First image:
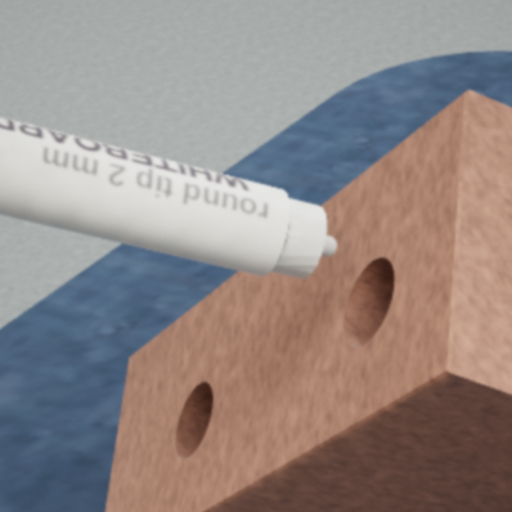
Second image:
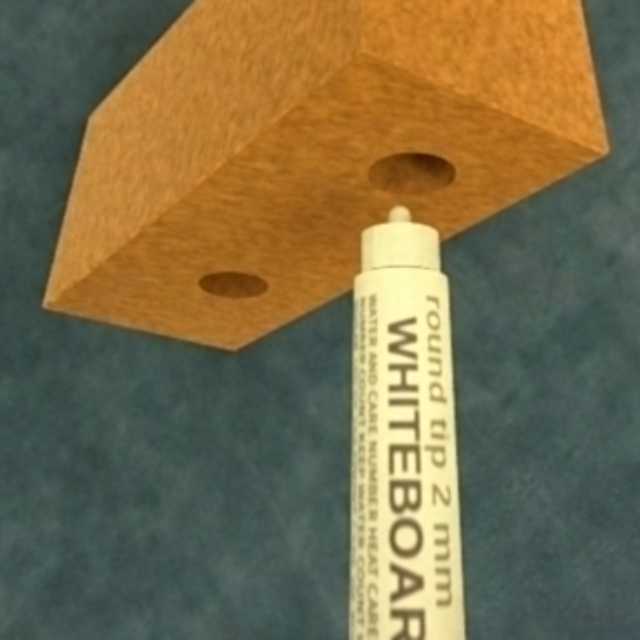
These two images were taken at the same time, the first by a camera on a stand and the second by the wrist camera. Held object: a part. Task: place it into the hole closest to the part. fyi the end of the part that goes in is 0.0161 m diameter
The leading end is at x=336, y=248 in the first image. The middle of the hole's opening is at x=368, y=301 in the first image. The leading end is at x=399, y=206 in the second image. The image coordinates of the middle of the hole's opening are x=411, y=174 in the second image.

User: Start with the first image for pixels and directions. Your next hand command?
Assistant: Tilt the part's back end 6° toward the top of the picture and 2° to the near side, pivoting on its leading end. Move the part 7.0 mm toward the bottom of the picture. Then guide it straight in.
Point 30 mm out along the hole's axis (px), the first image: x=226, y=249
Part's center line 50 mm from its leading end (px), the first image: x=75, y=184
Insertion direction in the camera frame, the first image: [0.88, 0.31, 0.37]
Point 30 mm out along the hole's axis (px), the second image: x=416, y=333
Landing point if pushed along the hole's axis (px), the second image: x=398, y=157
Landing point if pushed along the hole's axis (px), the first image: x=382, y=266

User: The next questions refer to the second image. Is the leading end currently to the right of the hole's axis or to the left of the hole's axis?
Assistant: Left

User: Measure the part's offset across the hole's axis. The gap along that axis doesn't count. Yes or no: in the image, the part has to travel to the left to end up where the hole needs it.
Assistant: No

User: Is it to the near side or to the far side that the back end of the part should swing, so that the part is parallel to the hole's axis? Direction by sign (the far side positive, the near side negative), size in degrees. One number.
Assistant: -7

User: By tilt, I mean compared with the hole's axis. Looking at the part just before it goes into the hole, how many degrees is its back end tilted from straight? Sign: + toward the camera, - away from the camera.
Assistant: -7°
